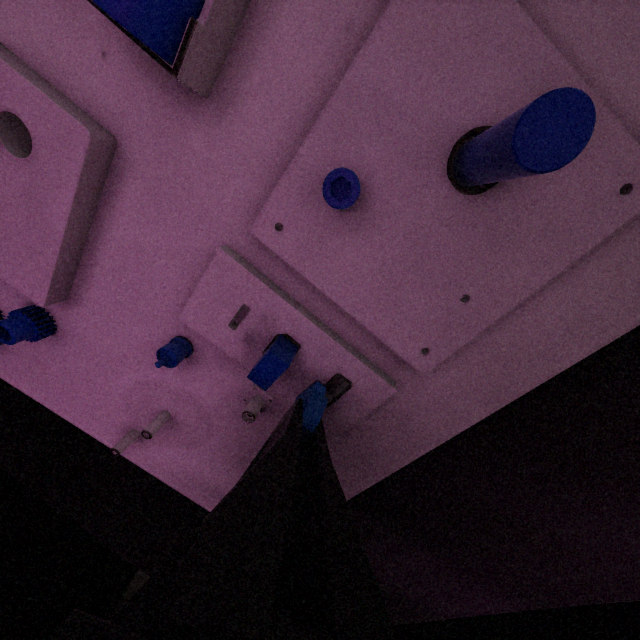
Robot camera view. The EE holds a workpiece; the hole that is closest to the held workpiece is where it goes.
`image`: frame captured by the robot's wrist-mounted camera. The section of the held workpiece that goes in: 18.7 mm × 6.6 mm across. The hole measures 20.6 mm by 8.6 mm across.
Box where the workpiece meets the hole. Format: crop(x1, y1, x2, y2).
crop(260, 350, 360, 450)
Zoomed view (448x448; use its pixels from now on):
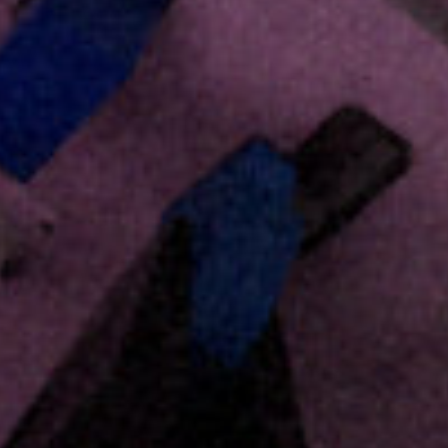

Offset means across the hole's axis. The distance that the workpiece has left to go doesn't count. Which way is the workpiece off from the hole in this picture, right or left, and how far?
Left, 11 mm

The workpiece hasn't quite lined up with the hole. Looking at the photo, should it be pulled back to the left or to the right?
It should be pulled back to the right.

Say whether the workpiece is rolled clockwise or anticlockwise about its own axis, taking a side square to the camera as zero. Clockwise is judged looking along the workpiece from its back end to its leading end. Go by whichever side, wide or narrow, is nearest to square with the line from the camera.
clockwise

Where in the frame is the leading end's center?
(230, 185)

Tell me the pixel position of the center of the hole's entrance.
(325, 183)

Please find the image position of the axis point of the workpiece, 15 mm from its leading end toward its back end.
(203, 284)

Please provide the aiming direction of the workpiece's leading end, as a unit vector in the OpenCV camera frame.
[0.17, -0.50, 0.85]

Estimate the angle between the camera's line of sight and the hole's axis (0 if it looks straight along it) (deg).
39°

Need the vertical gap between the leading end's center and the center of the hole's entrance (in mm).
5 mm

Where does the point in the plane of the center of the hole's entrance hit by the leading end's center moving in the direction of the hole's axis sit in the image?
(238, 158)

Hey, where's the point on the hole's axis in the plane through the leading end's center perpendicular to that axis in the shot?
(320, 210)

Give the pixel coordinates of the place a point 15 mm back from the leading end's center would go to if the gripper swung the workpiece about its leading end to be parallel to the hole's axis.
(203, 273)
